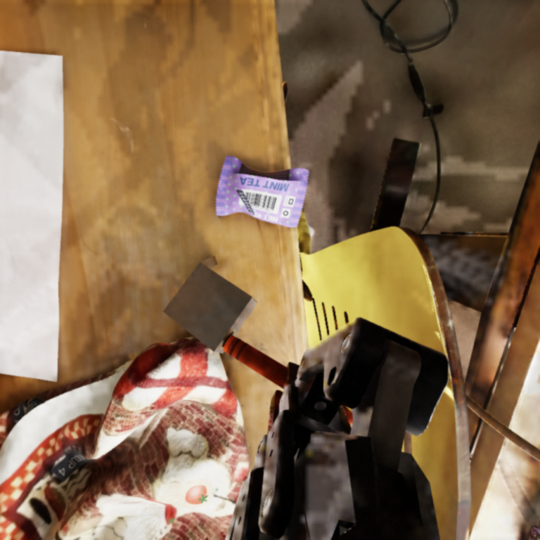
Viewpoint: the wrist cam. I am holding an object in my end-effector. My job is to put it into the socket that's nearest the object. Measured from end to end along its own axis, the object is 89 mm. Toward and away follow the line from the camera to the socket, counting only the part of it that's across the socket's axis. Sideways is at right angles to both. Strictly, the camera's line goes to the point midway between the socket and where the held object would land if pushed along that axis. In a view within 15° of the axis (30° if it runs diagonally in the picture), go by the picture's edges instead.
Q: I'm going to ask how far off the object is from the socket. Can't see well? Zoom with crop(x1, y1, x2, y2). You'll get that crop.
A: crop(170, 300, 280, 410)
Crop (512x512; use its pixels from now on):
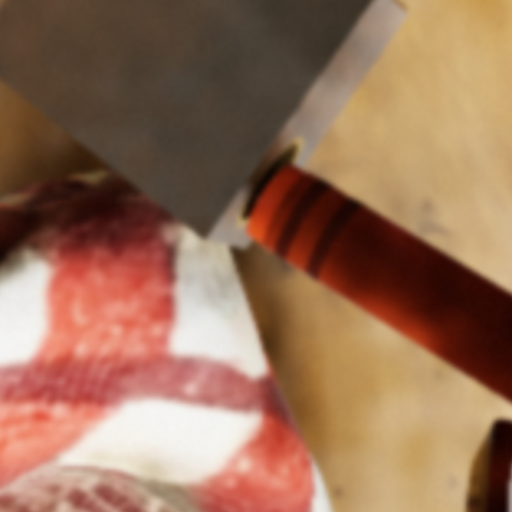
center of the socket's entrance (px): (270, 181)

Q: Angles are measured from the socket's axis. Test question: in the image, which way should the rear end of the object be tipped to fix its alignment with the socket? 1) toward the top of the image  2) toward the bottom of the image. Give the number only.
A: 2

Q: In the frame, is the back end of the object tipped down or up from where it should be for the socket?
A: up

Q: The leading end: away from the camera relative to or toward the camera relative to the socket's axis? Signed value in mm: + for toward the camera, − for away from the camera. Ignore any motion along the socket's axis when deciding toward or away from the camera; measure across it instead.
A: +5

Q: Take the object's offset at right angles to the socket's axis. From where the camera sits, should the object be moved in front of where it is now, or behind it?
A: behind

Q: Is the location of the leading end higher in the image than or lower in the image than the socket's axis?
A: lower

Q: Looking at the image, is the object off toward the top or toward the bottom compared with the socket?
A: It's off toward the bottom of the image.
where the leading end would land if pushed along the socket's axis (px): (251, 185)
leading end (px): (267, 197)
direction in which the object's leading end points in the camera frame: [-0.85, -0.41, 0.34]
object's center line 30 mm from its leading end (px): (450, 309)
